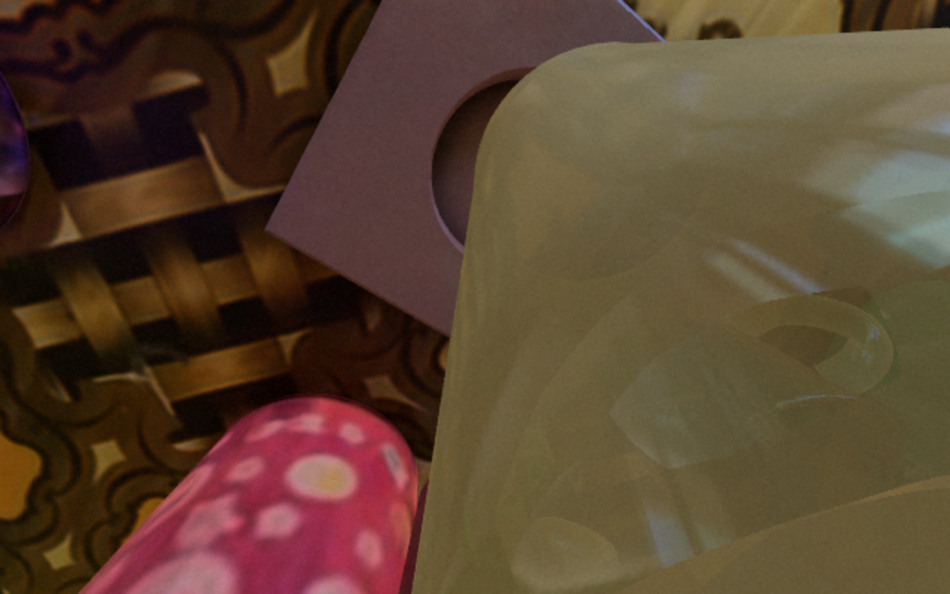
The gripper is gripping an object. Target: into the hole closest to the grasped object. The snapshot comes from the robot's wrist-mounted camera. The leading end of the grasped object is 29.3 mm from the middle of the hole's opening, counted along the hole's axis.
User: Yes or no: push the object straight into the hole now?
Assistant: No. Tilt the object's rear end 7.1° right and 12.3° up in the image, pivoting on its leading end. Move the object 15 mm left. Then push it straight in.
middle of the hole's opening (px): (529, 180)
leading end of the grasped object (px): (591, 182)
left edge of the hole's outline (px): (428, 180)
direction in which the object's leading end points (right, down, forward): [0.06, -0.51, 0.86]
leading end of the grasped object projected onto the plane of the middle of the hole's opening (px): (566, 179)
